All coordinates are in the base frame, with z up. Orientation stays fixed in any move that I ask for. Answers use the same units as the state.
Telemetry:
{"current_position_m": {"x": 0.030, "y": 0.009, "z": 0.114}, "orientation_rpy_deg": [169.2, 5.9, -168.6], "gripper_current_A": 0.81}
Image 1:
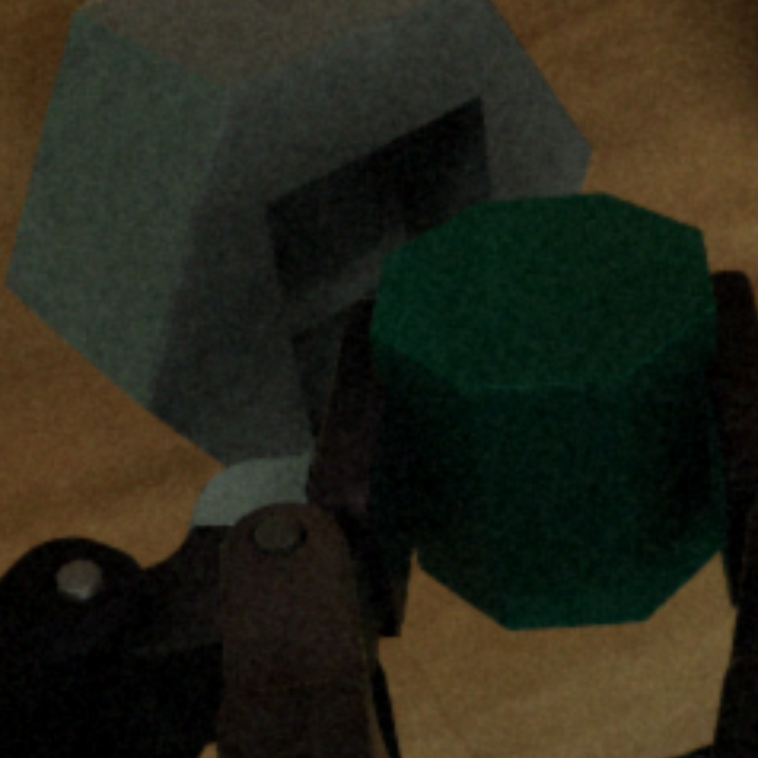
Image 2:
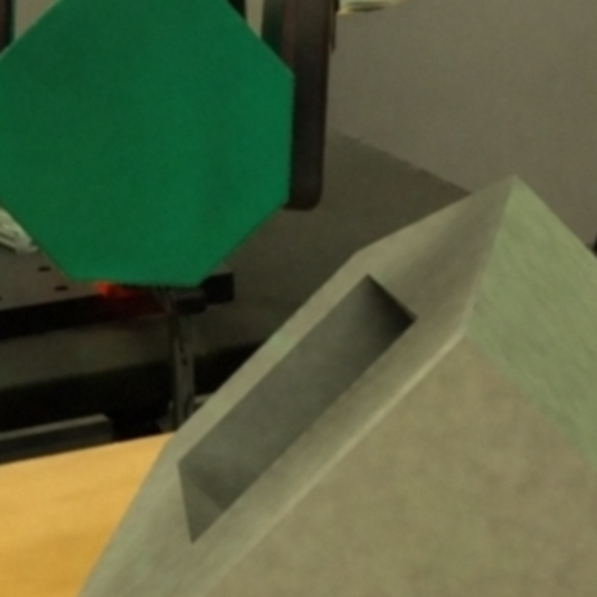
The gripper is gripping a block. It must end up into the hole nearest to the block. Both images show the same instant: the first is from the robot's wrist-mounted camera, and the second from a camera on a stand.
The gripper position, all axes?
{"x": 0.030, "y": 0.009, "z": 0.114}

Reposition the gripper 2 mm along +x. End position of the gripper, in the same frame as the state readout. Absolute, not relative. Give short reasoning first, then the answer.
Now at {"x": 0.030, "y": 0.009, "z": 0.114}
Move by {"x": 0.002, "y": 0.000, "z": 0.000}
x: 0.030 + 0.002 = 0.032
y: 0.009 + 0.000 = 0.009
z: 0.114 + 0.000 = 0.114
Final answer: {"x": 0.032, "y": 0.009, "z": 0.114}
